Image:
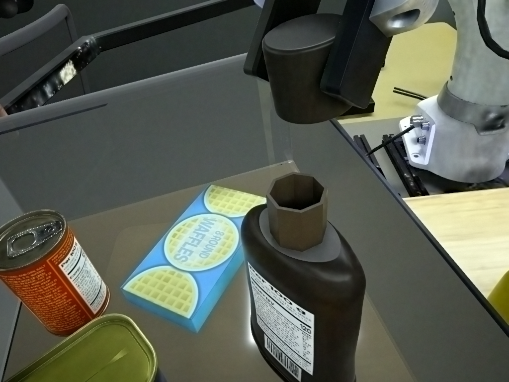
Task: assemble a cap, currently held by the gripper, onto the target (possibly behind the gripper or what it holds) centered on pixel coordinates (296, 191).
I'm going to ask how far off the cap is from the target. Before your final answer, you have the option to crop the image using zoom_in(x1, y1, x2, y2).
zoom_in(170, 10, 440, 280)
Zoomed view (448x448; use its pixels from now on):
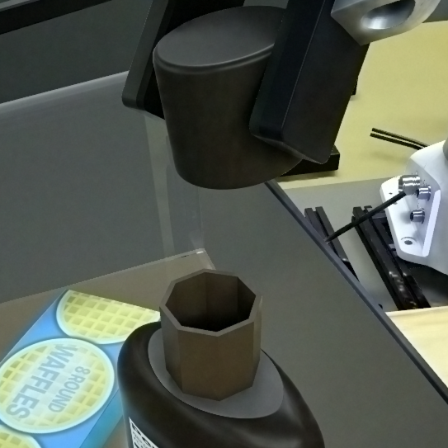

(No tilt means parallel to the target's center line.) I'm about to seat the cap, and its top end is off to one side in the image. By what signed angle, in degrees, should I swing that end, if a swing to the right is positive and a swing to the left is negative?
8°

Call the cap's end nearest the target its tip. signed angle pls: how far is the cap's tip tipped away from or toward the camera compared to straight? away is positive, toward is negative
+2°

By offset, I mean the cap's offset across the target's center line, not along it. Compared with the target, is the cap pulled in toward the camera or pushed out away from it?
Pushed out

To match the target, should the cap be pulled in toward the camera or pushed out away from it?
Pulled in

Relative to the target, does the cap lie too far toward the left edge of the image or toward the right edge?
It lies too far toward the right edge.
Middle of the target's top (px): (210, 300)
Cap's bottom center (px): (241, 151)
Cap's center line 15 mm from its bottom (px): (231, 89)
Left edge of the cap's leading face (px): (174, 163)
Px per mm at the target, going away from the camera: 2.7
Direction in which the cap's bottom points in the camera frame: [0.25, 0.71, 0.66]
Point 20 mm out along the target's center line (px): (207, 233)
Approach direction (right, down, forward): [0.10, 0.74, 0.66]

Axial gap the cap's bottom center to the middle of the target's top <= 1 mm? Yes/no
No
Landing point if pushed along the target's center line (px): (240, 263)
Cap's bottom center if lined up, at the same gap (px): (205, 186)
